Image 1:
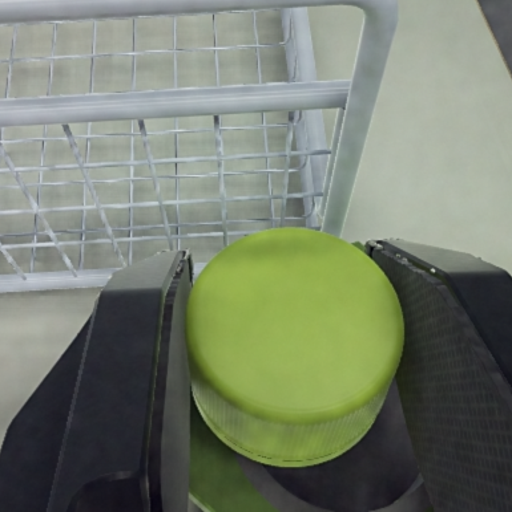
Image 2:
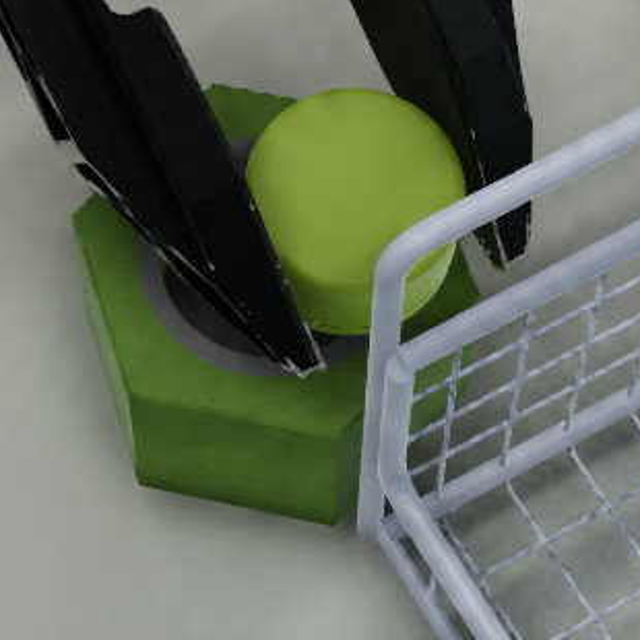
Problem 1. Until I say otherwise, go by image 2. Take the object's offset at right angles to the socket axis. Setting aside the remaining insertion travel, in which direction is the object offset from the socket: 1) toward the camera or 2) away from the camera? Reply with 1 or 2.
2

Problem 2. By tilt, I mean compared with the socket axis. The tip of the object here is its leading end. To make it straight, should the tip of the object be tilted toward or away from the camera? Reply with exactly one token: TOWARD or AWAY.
TOWARD

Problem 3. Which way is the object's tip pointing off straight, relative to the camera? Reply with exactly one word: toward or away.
away

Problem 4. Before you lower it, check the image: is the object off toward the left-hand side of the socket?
No

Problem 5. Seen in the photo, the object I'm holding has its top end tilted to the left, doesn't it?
No
